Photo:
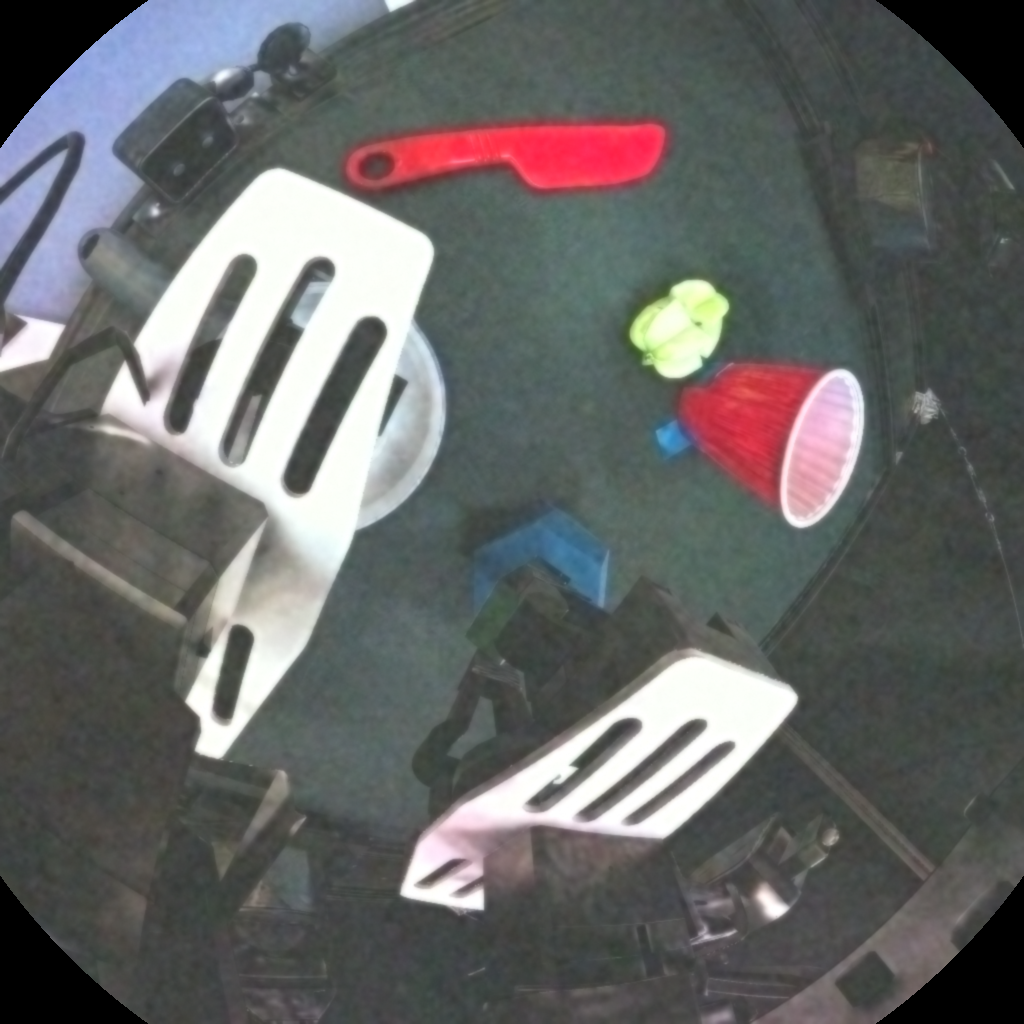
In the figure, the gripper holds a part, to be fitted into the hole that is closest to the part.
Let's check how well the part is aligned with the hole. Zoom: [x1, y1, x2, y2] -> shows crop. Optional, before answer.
[470, 520, 650, 700]
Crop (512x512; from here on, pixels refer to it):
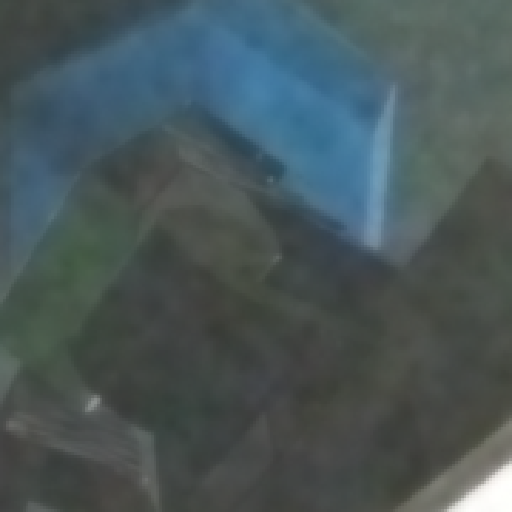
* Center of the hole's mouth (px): (180, 213)
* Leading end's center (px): (174, 224)
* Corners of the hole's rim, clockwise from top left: (184, 93), (291, 169), (175, 325), (75, 252)
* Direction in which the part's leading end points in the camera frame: [0.42, -0.10, 0.90]
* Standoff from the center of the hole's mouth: 11.9 mm
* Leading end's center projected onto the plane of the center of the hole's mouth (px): (191, 203)
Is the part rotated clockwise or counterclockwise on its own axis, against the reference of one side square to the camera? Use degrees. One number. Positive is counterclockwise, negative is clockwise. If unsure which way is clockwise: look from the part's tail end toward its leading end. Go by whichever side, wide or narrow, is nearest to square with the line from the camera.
+19
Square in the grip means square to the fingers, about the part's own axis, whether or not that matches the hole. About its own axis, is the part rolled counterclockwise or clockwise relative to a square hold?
Counterclockwise
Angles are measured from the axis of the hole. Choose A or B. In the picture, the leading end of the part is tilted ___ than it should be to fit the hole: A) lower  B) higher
A
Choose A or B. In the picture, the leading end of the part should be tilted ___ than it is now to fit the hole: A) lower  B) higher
B
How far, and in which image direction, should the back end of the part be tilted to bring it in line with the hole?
7° to the right
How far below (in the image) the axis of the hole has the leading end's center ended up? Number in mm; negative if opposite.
-2.3
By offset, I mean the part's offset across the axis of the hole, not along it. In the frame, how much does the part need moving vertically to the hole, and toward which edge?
2.3 mm, toward the bottom edge
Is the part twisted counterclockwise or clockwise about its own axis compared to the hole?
Counterclockwise
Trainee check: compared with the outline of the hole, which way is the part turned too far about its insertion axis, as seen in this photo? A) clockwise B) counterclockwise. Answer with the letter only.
B
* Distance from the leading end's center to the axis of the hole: 3.2 mm
